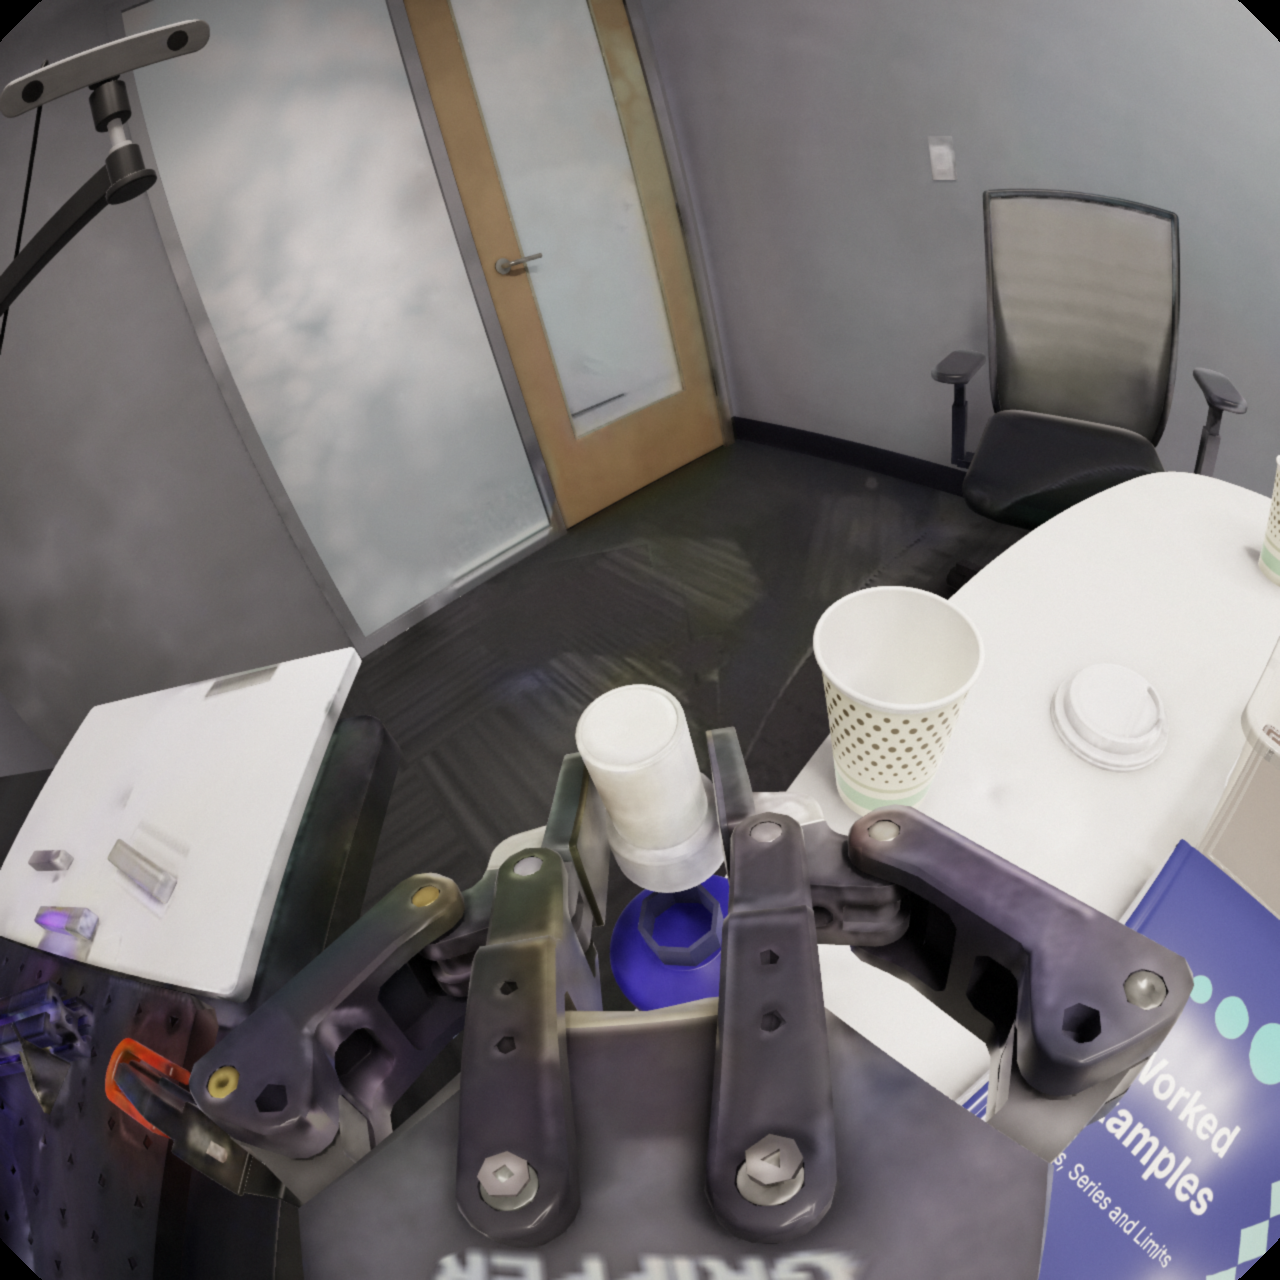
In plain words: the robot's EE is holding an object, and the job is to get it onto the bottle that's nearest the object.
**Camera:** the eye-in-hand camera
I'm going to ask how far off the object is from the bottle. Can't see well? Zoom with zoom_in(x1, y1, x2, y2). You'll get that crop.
zoom_in(480, 680, 930, 1130)
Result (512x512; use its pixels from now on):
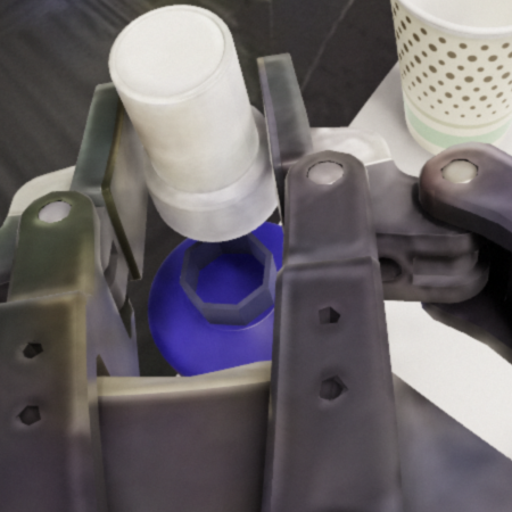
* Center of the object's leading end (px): (218, 183)
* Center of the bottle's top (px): (225, 268)
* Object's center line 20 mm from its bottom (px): (200, 135)
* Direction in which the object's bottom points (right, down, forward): [0.21, 0.73, 0.65]
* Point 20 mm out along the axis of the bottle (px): (210, 232)
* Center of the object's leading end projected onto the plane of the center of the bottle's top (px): (236, 235)
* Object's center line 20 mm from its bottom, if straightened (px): (199, 131)
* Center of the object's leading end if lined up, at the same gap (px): (205, 220)
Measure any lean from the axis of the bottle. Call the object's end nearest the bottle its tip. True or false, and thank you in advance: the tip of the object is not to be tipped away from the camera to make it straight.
True
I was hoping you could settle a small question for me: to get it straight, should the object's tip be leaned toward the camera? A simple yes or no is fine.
Yes
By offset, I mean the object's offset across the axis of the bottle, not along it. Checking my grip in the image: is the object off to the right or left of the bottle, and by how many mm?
Right, 5.4 mm
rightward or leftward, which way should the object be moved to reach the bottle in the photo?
leftward
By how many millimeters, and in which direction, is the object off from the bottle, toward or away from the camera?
7.6 mm away from the camera
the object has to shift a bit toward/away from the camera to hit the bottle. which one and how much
toward, 7.6 mm
